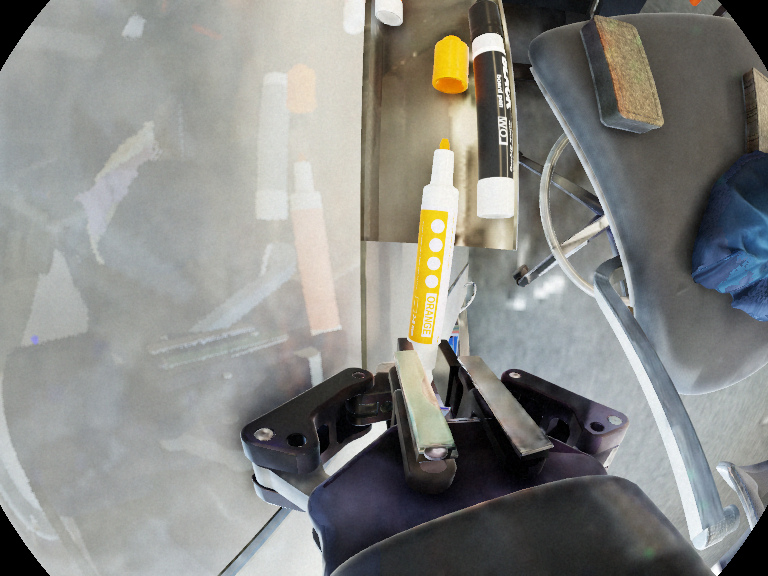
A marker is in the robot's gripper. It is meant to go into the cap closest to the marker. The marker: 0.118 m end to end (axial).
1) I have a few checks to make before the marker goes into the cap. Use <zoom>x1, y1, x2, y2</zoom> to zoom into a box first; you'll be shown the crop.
<zoom>350, 50, 520, 220</zoom>
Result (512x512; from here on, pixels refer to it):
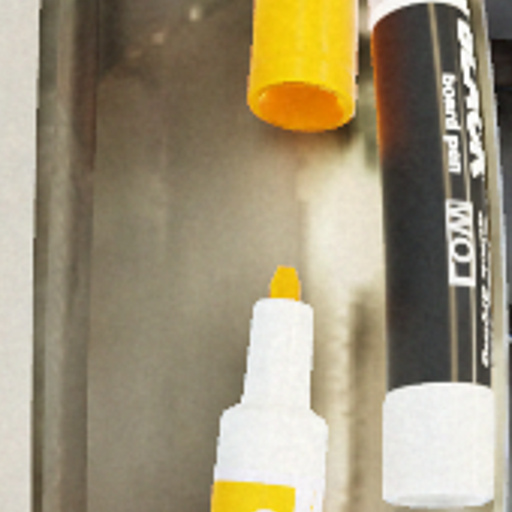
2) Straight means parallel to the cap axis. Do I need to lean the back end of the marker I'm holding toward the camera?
Yes.
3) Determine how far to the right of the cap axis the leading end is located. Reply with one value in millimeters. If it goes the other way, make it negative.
-0.7
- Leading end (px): (286, 267)
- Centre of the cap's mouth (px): (301, 107)
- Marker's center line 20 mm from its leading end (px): (277, 388)
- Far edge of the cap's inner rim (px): (300, 126)
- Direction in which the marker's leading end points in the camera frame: [0.08, -0.97, -0.23]
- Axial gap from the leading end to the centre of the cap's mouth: 30.7 mm
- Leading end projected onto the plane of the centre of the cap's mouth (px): (296, 106)
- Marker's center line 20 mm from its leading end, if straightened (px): (277, 386)
